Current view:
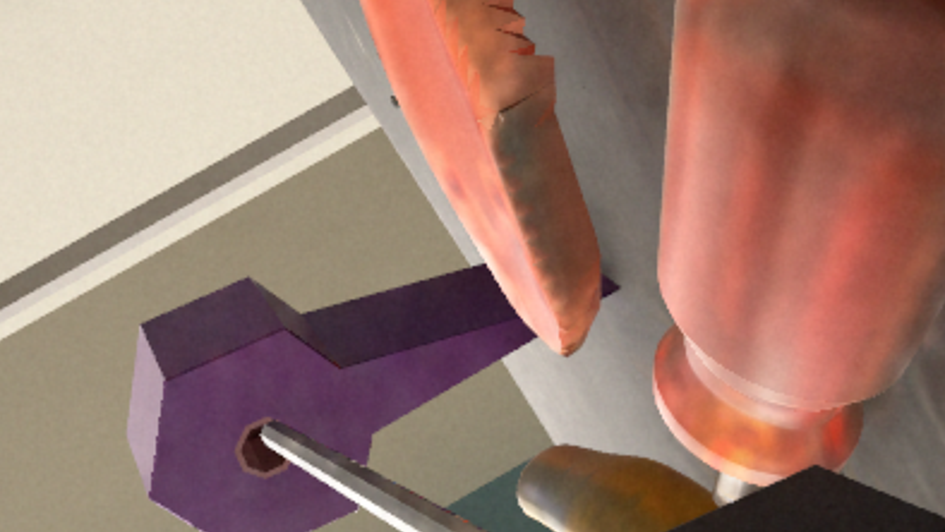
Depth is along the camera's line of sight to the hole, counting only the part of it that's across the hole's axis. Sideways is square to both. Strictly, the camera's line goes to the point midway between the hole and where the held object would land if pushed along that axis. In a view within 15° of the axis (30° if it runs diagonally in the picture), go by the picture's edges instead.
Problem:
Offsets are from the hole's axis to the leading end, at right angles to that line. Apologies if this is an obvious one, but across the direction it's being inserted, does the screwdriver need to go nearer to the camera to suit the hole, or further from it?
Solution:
further

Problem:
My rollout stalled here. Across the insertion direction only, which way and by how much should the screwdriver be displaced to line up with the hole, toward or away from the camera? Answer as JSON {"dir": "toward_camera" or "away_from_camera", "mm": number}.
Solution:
{"dir": "away_from_camera", "mm": 7.5}

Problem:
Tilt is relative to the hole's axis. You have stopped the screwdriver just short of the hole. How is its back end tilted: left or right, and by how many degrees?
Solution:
Right, 10°

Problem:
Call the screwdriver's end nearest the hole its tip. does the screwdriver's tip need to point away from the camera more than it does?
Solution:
no

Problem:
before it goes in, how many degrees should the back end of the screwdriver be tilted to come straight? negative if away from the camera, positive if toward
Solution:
-11°

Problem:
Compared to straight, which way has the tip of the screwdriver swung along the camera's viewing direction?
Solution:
Away from the camera
